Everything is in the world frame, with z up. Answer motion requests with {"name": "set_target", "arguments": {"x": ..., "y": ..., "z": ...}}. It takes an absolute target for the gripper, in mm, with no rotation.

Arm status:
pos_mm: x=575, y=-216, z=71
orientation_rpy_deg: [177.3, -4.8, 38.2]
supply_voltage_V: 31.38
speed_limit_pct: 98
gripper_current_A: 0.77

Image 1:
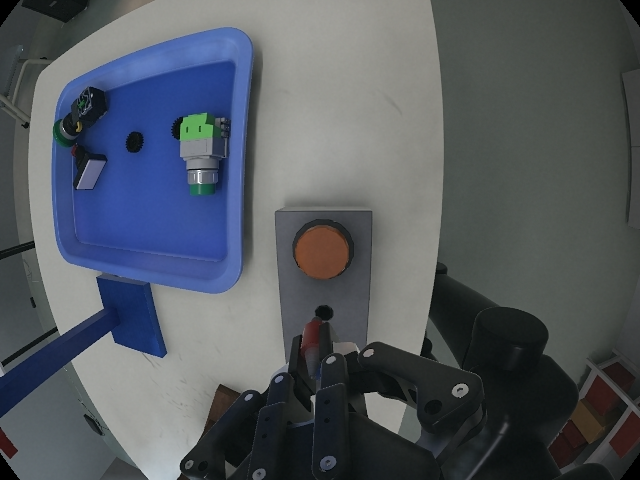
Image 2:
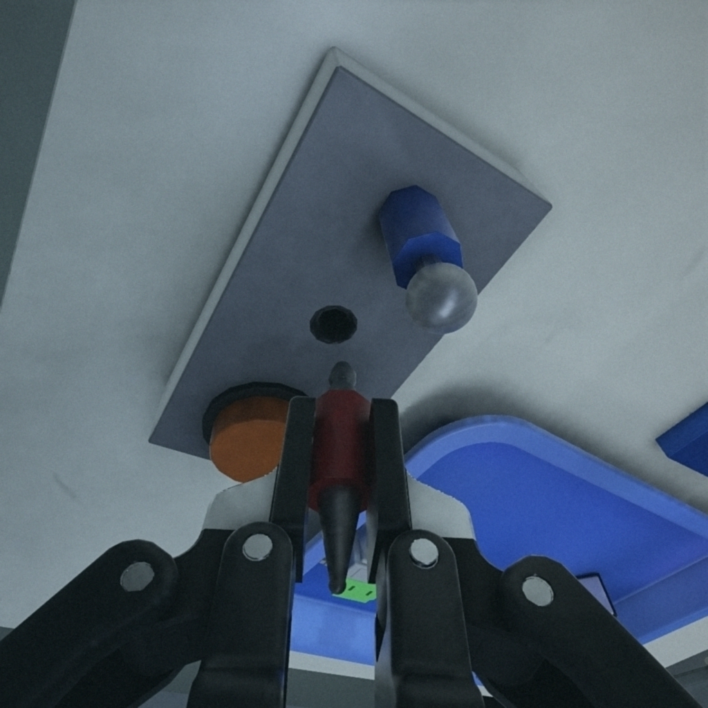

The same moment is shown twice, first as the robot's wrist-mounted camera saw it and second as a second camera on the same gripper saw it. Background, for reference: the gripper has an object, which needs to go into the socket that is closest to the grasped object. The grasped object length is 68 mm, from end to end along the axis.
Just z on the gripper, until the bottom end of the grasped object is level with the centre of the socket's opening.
{"name": "set_target", "arguments": {"x": 575, "y": -216, "z": 56}}
